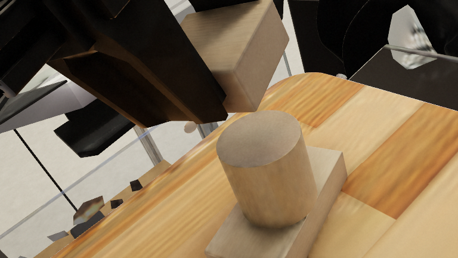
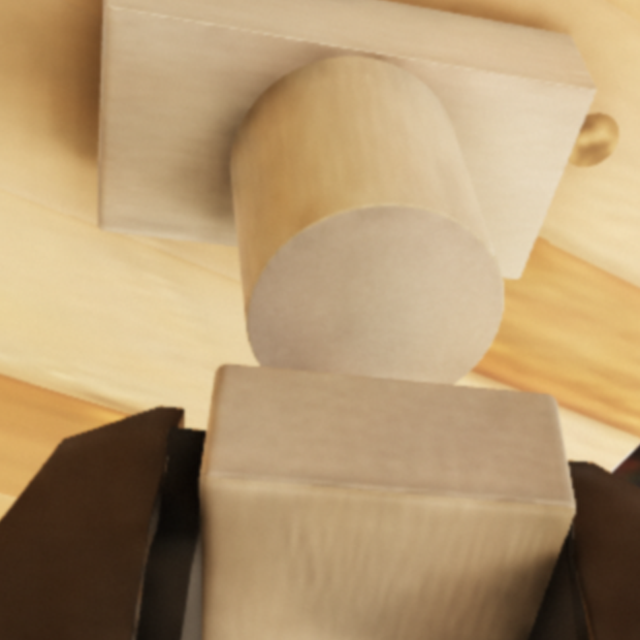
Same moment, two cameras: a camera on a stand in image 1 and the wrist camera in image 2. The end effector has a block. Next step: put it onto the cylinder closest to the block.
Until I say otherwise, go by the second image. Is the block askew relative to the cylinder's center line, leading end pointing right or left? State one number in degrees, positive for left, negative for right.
-7
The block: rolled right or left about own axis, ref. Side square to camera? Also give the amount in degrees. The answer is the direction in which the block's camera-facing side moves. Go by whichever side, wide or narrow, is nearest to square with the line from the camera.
Right, 7 degrees
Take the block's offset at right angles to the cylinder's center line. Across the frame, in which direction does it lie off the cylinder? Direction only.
left
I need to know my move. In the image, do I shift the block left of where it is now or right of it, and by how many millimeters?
Right of it, 4.4 mm
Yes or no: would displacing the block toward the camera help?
No
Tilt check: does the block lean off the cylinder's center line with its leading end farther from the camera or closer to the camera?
Farther
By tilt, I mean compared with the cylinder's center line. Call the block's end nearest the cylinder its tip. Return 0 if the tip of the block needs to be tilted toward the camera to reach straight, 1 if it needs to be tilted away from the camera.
0
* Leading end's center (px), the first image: (228, 77)
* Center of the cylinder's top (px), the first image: (257, 136)
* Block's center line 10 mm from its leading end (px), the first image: (213, 51)
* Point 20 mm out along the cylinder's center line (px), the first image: (240, 87)
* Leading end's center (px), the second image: (369, 502)
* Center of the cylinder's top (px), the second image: (376, 320)
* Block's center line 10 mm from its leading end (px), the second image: (369, 578)
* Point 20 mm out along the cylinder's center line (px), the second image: (404, 448)
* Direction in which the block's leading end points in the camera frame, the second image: [-0.01, -0.75, 0.66]
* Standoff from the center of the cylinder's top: 26.8 mm
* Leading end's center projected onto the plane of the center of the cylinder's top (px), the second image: (336, 323)
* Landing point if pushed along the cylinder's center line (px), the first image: (253, 145)
